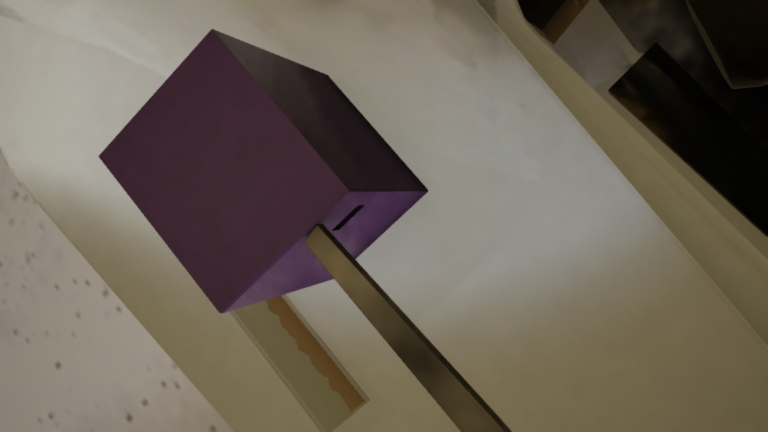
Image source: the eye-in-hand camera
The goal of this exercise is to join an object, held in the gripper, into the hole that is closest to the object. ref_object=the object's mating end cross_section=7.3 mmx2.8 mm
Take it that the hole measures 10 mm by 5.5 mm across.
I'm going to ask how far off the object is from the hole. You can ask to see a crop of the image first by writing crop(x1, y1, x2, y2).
crop(210, 160, 430, 380)
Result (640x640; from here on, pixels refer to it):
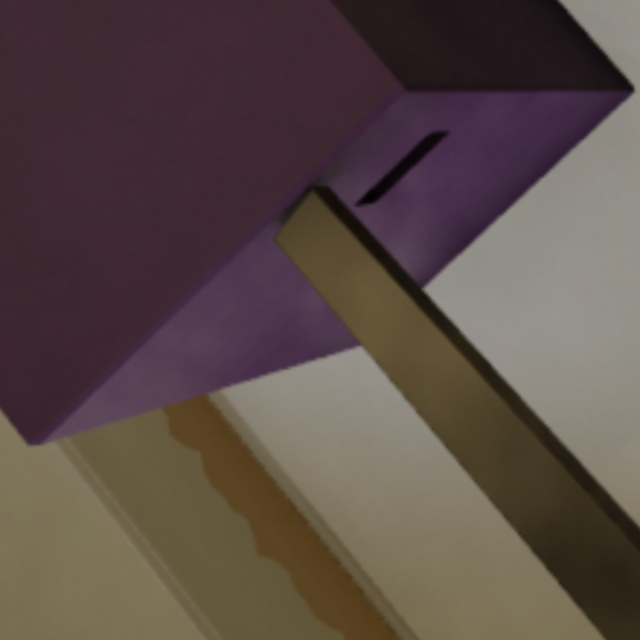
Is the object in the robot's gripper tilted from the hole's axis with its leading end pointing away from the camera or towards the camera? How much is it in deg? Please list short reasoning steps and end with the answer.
If it were straight, the object would be seen about 77° from end-on
It's seen about 67° from end-on
Its tail end leans 77 - 67 = 10° towards the camera, so its leading end points away from the camera
Answer: 10° away
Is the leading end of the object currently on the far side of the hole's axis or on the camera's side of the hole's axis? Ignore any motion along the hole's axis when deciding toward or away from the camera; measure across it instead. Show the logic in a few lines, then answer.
Leading end at (300, 212), hole at (402, 168)
Gap along the axis ≈ 0.8 mm
Pushed straight in, it lands at (294, 205)
Its miss has a component of 40.0 px towards the camera
Scale that way ≈ 2.52 px/mm
Offset = 40.0 / 2.52 = 15.9 mm
Answer: camera's side
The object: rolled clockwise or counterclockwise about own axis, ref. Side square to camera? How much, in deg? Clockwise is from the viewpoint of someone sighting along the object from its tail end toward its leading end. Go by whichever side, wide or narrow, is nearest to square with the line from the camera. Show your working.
Across its leading end, its midline runs from (280, 238) to (321, 186)
Square to the camera, that would run from (272, 236) to (328, 188)
So it's rolled about 26° counterclockwise
Answer: 26° counterclockwise
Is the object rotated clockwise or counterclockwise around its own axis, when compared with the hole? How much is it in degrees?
7° counterclockwise
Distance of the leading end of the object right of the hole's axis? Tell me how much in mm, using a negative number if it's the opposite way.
-9.1
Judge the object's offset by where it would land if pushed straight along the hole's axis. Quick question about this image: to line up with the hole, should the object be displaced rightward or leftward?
It should be displaced rightward.
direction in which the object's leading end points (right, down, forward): [-0.64, -0.69, 0.35]
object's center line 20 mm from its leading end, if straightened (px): (454, 398)
